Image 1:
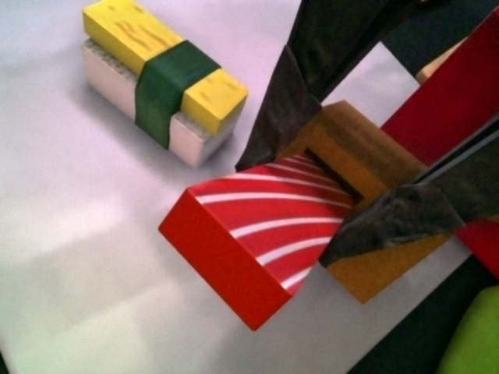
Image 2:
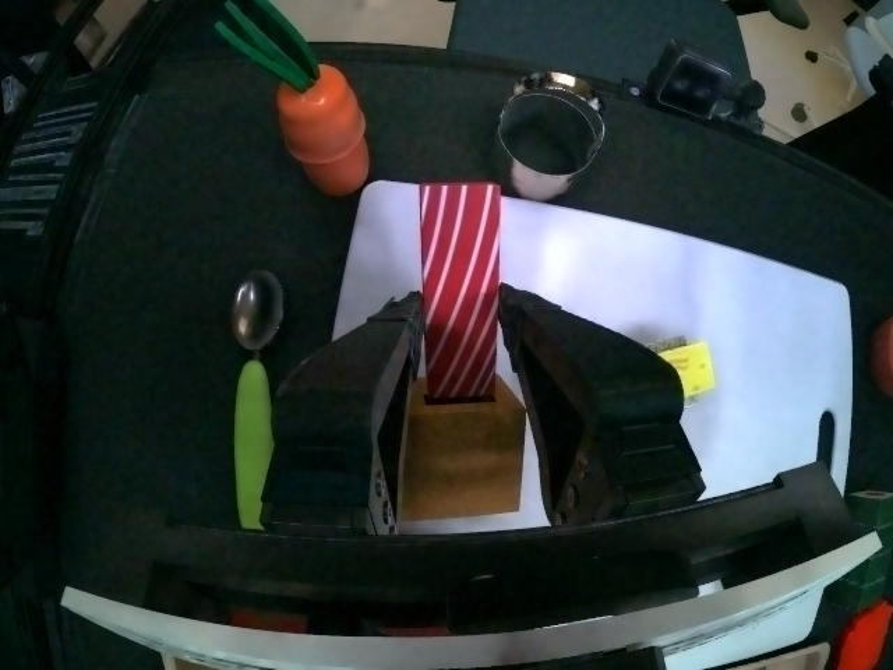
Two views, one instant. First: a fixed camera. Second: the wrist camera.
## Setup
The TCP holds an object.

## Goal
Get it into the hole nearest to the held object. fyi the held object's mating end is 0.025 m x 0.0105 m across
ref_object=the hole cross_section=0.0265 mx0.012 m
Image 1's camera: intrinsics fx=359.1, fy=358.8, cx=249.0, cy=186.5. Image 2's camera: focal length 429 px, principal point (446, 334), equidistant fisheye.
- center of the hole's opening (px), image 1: (325, 183)
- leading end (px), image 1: (320, 186)
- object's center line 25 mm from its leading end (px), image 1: (301, 199)
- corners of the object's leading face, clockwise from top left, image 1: (304, 151), (357, 200), (336, 220), (285, 173)
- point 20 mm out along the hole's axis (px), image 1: (301, 201)
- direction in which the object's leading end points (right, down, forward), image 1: [0.40, -0.16, 0.90]
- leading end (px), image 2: (460, 390)
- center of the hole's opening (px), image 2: (459, 398)
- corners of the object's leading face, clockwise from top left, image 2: (426, 385), (489, 381), (495, 395), (428, 400)
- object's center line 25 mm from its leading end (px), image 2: (460, 330)
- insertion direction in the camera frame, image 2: [0.01, 0.98, 0.21]
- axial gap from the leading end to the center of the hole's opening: 3 mm
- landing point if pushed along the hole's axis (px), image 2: (459, 397)
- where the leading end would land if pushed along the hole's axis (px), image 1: (323, 184)

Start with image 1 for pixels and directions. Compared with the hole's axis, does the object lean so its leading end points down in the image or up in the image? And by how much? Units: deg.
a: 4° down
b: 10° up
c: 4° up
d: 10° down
d

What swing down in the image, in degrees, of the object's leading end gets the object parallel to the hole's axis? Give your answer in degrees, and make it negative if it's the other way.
-10

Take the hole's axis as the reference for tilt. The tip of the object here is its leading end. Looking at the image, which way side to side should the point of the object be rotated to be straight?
Right

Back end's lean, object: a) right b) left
a

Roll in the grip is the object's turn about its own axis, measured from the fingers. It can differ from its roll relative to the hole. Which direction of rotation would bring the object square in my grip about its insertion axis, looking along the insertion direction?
Clockwise

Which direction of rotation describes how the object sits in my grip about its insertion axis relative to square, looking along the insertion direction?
Counterclockwise

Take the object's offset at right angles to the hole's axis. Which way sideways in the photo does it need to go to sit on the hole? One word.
right
